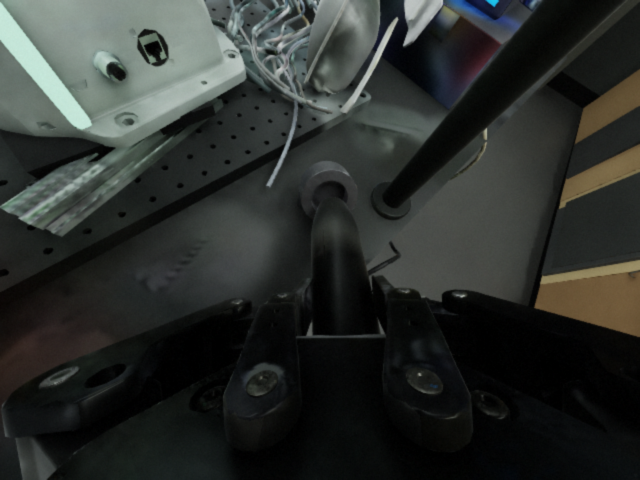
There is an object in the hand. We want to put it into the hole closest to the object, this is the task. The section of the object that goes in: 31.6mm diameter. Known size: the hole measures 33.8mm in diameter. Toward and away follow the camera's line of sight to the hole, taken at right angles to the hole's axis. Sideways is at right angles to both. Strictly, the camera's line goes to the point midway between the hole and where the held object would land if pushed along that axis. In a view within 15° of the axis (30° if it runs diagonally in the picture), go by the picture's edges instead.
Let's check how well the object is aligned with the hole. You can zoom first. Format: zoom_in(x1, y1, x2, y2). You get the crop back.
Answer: zoom_in(250, 120, 470, 340)
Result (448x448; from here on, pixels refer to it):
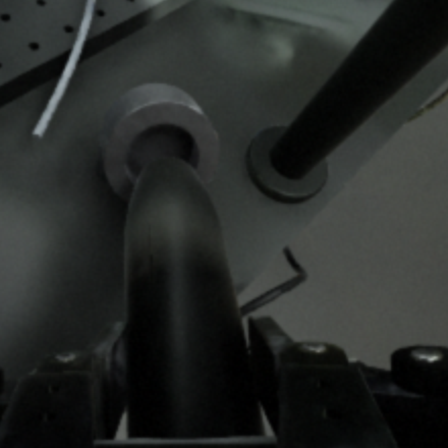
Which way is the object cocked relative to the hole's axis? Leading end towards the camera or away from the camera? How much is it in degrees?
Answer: 13° towards
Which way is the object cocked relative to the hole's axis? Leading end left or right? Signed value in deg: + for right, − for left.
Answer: +10
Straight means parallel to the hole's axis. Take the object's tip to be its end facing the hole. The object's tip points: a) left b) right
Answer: b
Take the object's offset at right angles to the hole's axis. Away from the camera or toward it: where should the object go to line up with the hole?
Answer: Toward it
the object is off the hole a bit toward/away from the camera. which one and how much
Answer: away, 6 mm
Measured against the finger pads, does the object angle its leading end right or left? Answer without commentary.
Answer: left
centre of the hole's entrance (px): x=162, y=160
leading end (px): x=166, y=177
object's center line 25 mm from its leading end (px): x=171, y=219
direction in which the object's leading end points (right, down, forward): [-0.04, -0.79, 0.61]
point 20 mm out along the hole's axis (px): x=170, y=181
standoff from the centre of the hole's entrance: 5 mm
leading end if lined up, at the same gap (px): x=164, y=165
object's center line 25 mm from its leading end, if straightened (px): x=177, y=205
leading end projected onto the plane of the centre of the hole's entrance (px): x=164, y=172
